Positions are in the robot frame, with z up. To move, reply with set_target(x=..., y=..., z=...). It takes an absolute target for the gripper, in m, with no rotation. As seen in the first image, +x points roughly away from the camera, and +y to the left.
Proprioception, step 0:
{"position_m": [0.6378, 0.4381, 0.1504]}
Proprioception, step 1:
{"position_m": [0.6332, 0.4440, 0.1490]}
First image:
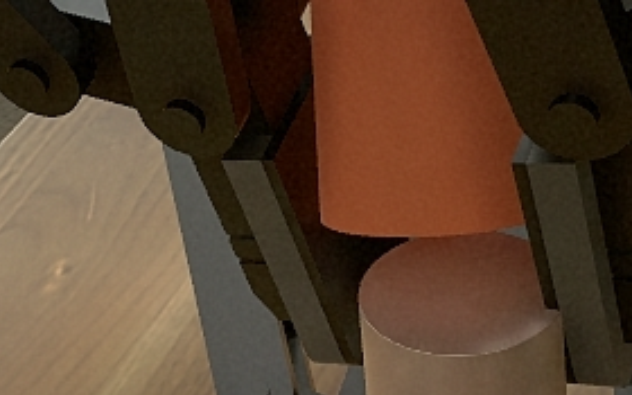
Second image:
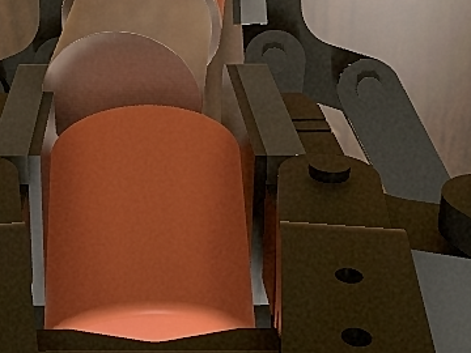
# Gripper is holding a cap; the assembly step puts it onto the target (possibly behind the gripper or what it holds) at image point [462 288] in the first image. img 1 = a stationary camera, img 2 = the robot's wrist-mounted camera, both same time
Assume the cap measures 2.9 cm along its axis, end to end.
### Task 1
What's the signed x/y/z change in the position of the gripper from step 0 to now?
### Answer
[-0.0046, 0.0059, -0.0014]

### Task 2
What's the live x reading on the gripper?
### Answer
0.6332 m

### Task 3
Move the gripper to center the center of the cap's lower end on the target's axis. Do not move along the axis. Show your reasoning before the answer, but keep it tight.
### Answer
Now at [0.6332, 0.4440, 0.1490]
Move by [-0.0063, -0.0018, 0.0000]
x: 0.6332 - 0.0063 = 0.6269
y: 0.4440 - 0.0018 = 0.4422
z: 0.1490 + 0.0000 = 0.1490
Answer: set_target(x=0.6269, y=0.4422, z=0.1490)
